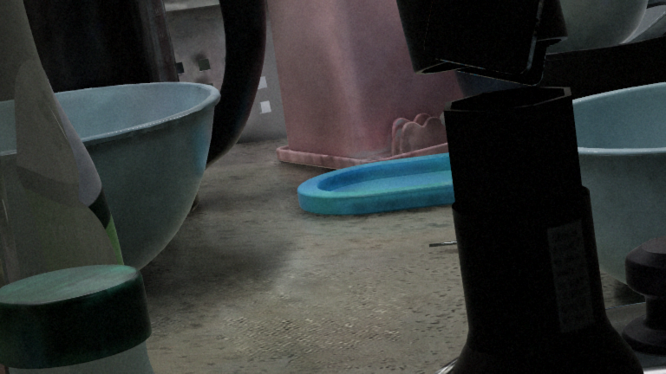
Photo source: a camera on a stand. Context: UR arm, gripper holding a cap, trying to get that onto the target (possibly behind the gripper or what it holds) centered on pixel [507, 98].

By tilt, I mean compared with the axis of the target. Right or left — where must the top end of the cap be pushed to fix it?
It must be pushed to the right.
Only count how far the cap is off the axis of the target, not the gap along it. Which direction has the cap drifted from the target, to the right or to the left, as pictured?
It has drifted to the left.
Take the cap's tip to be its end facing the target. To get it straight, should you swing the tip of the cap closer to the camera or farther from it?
farther
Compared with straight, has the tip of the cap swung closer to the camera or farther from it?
closer
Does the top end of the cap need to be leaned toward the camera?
Yes
